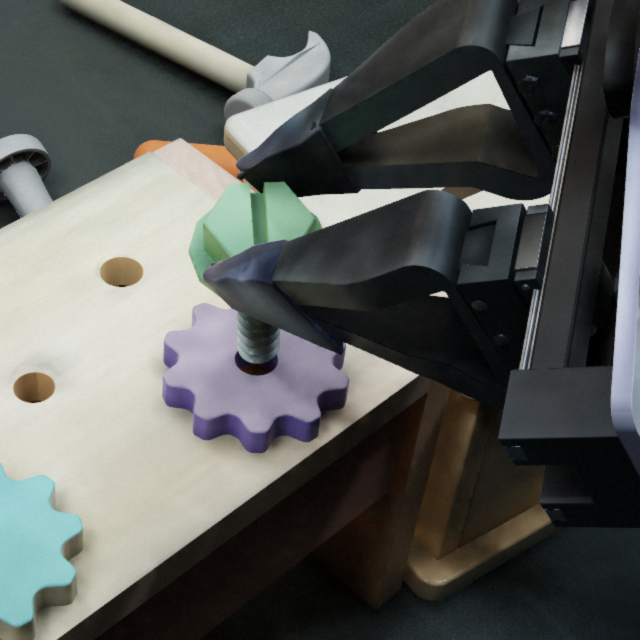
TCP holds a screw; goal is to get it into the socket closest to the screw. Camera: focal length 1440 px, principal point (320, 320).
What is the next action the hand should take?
Tilt the screw's rear end 2 deg right and 11 deg farther from the camera, pivoting on its bottom. Then guide it straight in.
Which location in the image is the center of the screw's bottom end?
(257, 350)
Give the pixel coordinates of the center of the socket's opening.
(256, 359)
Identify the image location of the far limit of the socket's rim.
(257, 343)
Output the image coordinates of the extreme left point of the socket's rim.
(234, 357)
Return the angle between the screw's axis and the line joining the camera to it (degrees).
33 deg
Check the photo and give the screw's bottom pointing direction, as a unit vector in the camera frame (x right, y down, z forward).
[-0.04, 0.55, 0.83]
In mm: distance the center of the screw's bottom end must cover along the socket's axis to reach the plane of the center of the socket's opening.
3.7 mm
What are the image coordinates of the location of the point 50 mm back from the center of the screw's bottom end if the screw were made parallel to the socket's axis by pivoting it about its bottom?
(268, 214)
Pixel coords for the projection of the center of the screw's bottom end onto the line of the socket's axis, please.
(257, 350)
